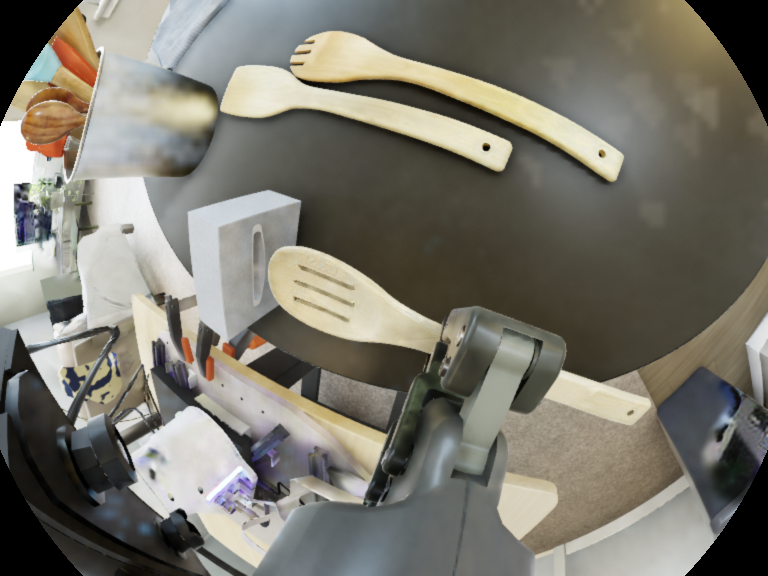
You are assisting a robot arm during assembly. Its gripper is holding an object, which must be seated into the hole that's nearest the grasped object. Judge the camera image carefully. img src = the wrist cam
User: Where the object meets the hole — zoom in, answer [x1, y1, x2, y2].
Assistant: [150, 160, 420, 430]
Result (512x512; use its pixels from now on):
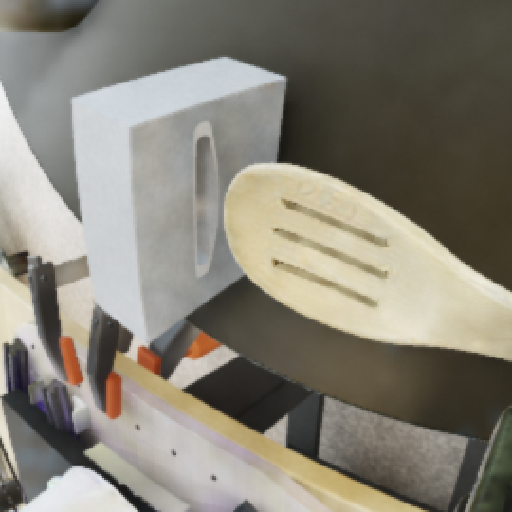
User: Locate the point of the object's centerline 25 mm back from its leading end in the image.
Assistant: (278, 233)
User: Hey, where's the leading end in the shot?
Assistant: (225, 209)
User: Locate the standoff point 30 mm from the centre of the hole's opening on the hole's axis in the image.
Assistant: (263, 232)
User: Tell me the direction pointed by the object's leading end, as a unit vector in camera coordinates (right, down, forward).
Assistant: [-0.92, -0.36, 0.17]
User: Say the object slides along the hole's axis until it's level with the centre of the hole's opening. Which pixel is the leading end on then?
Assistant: (201, 197)
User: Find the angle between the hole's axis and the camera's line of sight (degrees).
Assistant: 53
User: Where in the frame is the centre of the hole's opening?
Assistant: (206, 202)
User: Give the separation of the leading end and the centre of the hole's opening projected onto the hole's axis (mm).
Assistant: 12.9
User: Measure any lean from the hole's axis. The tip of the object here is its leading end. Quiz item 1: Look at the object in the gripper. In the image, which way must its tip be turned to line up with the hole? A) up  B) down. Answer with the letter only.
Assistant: A
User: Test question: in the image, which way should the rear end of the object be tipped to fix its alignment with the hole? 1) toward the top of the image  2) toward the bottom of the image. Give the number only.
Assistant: 2
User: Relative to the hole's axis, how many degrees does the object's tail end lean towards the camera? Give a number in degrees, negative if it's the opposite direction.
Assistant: -3
